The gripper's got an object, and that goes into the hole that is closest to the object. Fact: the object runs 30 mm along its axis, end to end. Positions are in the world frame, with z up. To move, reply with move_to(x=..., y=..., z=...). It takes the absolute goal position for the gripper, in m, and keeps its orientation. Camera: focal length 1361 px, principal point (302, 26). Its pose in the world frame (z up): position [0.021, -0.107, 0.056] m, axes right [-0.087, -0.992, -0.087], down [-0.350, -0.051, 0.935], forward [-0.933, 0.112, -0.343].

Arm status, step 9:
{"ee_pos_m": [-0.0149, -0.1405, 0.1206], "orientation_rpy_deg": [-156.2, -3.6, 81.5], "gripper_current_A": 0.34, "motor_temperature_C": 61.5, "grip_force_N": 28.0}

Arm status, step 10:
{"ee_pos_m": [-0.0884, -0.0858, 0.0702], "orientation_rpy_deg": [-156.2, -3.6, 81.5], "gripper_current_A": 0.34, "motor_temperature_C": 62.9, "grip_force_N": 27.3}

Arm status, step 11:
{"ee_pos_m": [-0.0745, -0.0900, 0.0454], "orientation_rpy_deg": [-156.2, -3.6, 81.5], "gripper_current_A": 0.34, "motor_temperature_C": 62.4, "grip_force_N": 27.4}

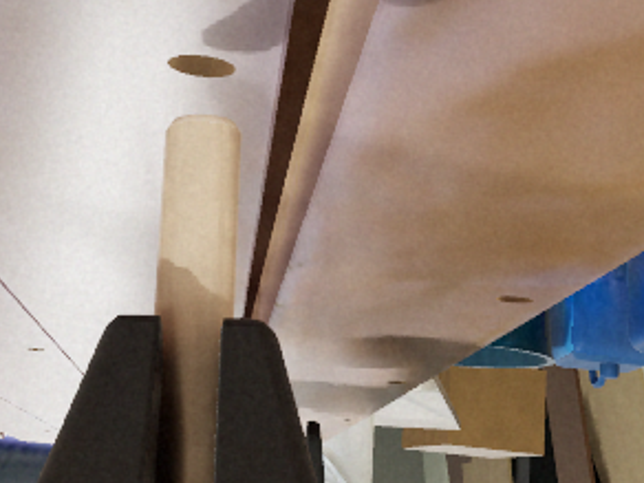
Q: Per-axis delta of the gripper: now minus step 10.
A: [0.0139, -0.0042, -0.0248]

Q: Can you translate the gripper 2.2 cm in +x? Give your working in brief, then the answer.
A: Now at [-0.0745, -0.0900, 0.0454]
Move by [0.0220, 0.0000, 0.0000]
x: -0.0745 + 0.0220 = -0.0525
y: -0.0900 + 0.0000 = -0.0900
z: 0.0454 + 0.0000 = 0.0454
Final answer: move_to(x=-0.0525, y=-0.0900, z=0.0454)
